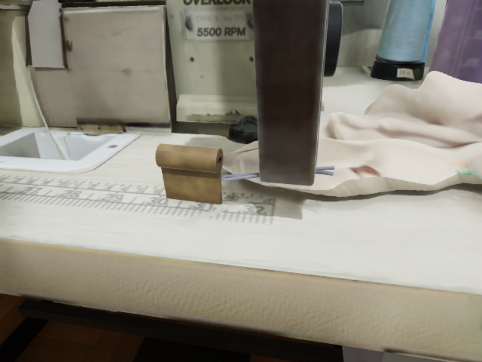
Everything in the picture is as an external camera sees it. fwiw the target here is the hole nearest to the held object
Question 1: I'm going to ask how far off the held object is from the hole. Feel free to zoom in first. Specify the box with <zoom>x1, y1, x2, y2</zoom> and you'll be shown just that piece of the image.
<zoom>180, 150, 280, 250</zoom>
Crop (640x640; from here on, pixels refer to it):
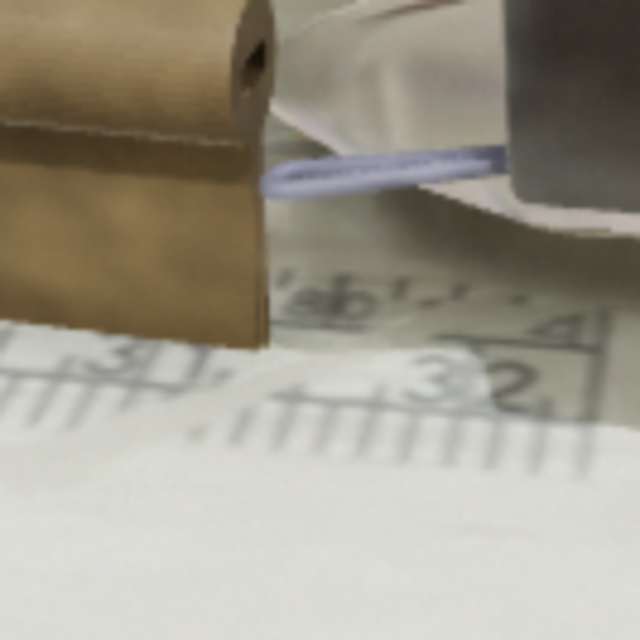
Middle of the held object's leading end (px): (260,183)
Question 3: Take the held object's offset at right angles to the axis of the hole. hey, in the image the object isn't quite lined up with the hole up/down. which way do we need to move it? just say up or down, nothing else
up
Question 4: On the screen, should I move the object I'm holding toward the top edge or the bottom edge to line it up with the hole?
top
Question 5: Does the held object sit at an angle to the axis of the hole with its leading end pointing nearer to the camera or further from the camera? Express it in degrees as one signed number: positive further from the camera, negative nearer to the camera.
+5
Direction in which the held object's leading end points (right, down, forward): [-0.95, 0.08, 0.30]
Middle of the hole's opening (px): (254,67)
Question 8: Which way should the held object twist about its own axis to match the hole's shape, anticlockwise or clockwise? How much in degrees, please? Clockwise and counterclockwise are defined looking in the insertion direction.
Hard to tell from this view: probably between 5° clockwise and 29° anticlockwise. A closer look or another angle would help.
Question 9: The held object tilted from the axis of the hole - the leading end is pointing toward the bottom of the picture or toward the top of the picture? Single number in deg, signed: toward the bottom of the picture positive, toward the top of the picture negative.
+10
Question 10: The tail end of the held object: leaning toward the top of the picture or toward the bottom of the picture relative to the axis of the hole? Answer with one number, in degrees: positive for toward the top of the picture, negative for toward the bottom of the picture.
+10
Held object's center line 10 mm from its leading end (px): (391,171)
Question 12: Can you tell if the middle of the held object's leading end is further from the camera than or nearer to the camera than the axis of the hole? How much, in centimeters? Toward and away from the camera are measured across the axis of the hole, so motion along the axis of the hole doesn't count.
Nearer, 0.27 cm
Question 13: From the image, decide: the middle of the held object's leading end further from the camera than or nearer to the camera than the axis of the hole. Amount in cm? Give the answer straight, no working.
Nearer, 0.27 cm
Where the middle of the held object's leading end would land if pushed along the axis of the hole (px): (233,180)
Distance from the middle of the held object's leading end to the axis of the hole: 0.87 cm
